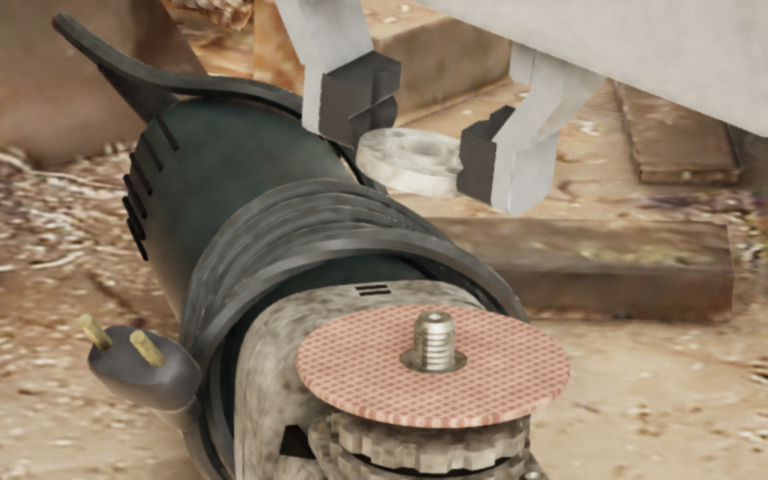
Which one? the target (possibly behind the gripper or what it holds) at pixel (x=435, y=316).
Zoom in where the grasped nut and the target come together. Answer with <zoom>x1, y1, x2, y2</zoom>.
<zoom>290, 140, 580, 430</zoom>
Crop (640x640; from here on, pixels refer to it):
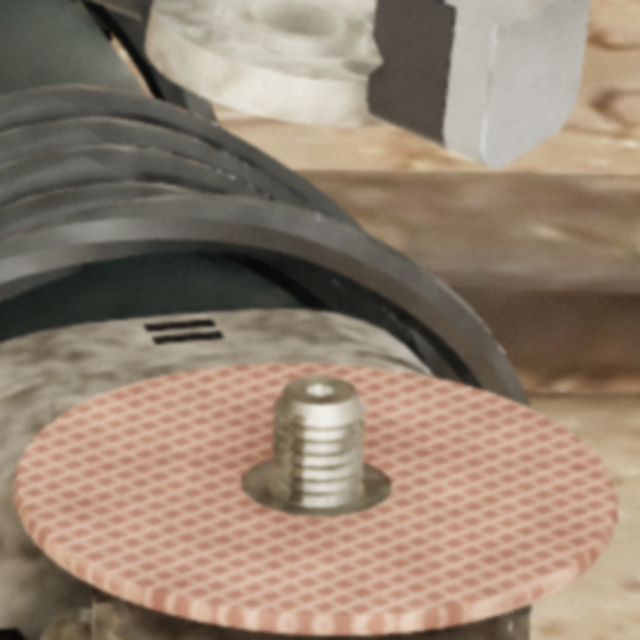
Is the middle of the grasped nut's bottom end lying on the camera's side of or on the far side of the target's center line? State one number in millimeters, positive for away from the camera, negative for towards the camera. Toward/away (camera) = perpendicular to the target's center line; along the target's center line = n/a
0.6
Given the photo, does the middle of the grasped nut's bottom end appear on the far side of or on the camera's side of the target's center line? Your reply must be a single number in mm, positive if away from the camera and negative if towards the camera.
0.6
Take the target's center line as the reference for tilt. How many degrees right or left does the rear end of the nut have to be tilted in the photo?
8° left.
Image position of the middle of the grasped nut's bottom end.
[287, 71]
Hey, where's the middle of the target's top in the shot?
[320, 390]
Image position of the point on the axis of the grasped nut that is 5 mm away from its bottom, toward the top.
[296, 26]
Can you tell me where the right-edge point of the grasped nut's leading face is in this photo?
[430, 97]
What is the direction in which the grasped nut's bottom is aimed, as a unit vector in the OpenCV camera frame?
[-0.18, 0.92, 0.36]
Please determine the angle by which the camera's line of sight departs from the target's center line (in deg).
66 degrees
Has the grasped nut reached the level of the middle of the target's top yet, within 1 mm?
no
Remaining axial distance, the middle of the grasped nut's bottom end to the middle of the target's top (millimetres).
35.5 mm
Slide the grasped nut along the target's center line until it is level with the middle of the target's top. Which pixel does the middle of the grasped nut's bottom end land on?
[275, 386]
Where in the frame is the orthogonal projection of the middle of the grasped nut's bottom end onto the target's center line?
[333, 75]
